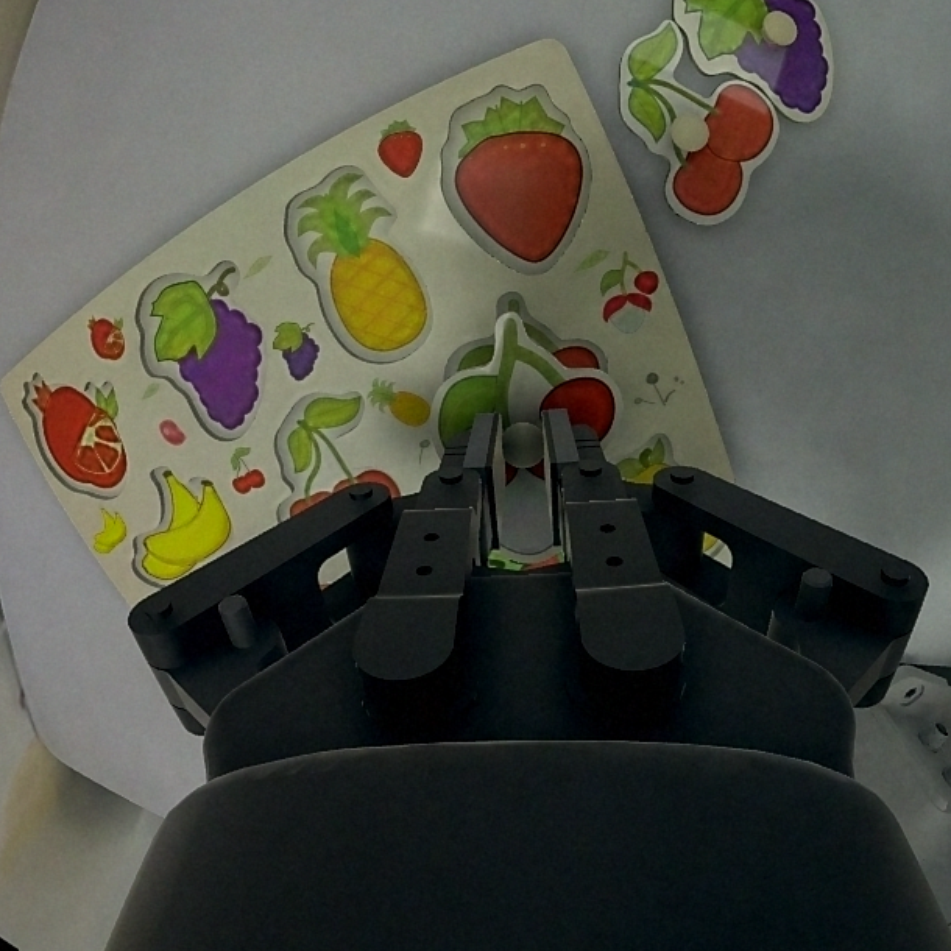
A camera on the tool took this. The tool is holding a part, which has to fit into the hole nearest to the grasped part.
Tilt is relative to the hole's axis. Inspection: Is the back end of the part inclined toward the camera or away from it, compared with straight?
The back end is inclined 5.9° toward the camera.
